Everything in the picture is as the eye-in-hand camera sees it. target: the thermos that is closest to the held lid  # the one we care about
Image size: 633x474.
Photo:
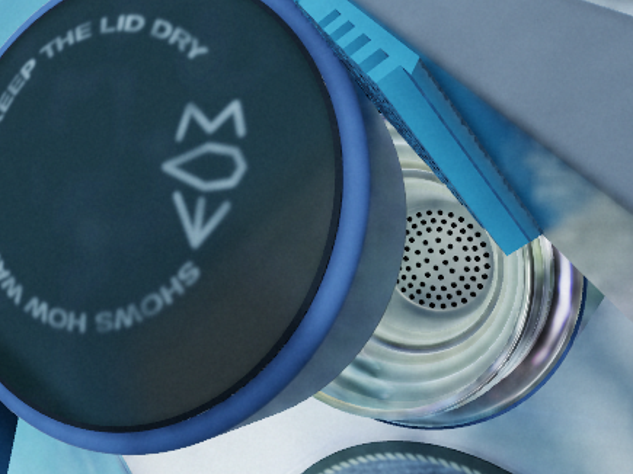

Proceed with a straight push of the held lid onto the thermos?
Not yet. Swing the held lid's back end 5.5° down in the image and 7.0° away from the camera, pivoting on its leading end. Shift the held lid 6.5 mm down in the image and 18.5 mm towards the camera. Then slide it straight on.
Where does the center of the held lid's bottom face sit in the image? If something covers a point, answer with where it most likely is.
(202, 214)
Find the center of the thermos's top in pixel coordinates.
(362, 260)
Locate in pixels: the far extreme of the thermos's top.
(230, 252)
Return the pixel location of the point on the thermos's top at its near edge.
(535, 271)
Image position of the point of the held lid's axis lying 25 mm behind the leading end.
(120, 186)
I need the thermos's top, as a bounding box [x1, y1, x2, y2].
[231, 112, 534, 421]
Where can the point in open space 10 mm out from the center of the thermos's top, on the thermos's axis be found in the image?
(341, 261)
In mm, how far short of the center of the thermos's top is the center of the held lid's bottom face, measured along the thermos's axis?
22.8 mm
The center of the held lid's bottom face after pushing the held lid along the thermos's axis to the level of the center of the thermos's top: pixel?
(266, 220)
